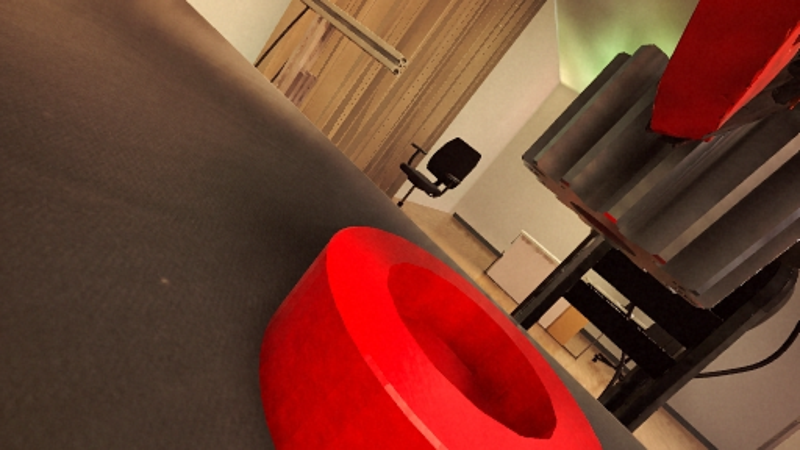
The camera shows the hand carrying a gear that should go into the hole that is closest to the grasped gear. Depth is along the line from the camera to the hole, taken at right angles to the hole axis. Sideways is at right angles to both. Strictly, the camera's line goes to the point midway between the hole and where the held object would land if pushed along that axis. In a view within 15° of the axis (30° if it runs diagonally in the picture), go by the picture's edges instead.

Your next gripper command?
Swing the gear's back end 2 degrees left, pivoting on its leading end. Shift the gear 3 mm left and 4 mm toward the camera. Then guide it straight in.
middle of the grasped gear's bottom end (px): [601, 228]
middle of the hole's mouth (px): [470, 335]
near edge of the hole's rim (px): [435, 367]
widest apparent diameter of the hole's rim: 232 px
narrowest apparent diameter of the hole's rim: 75 px
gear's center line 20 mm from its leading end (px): [685, 150]
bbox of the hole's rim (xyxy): [387, 263, 557, 439]
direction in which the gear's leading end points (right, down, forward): [-0.64, 0.72, 0.26]
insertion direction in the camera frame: [-0.62, 0.75, 0.24]
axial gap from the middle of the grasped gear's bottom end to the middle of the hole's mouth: 34 mm
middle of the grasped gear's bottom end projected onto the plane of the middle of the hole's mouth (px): [486, 343]
